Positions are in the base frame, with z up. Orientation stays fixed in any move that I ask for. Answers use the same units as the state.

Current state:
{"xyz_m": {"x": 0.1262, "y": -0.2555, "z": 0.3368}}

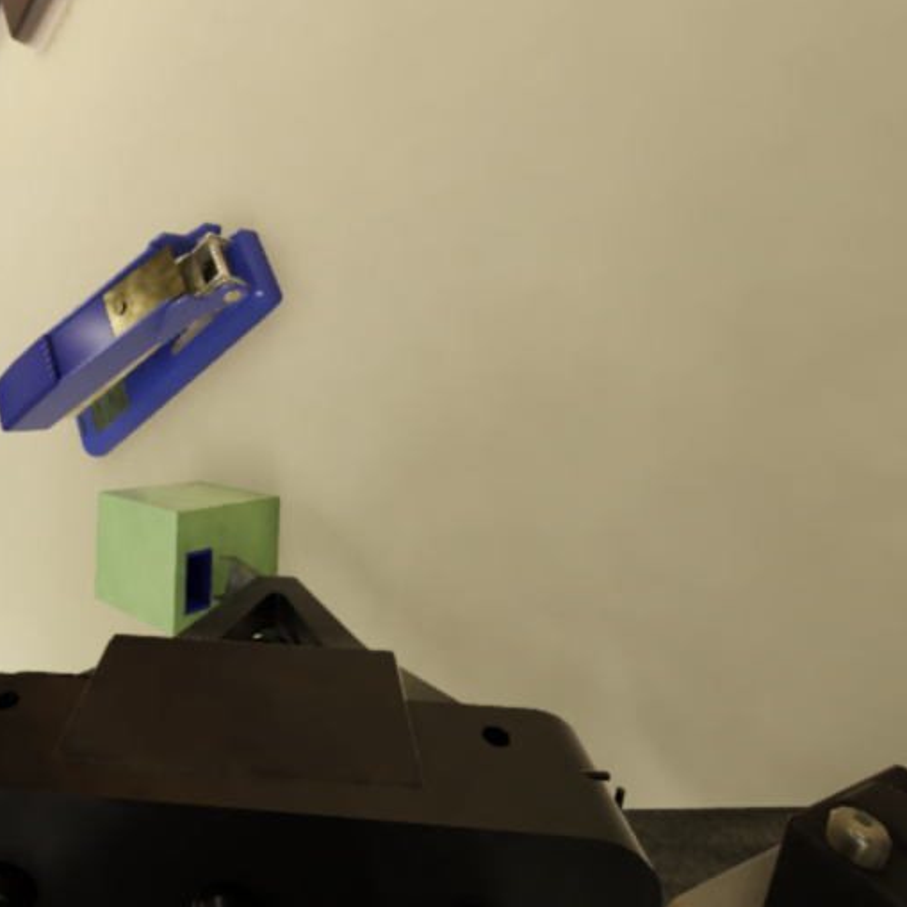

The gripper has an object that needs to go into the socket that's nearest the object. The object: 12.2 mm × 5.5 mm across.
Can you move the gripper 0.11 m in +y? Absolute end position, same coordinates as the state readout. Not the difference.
{"x": 0.1262, "y": -0.1455, "z": 0.3368}
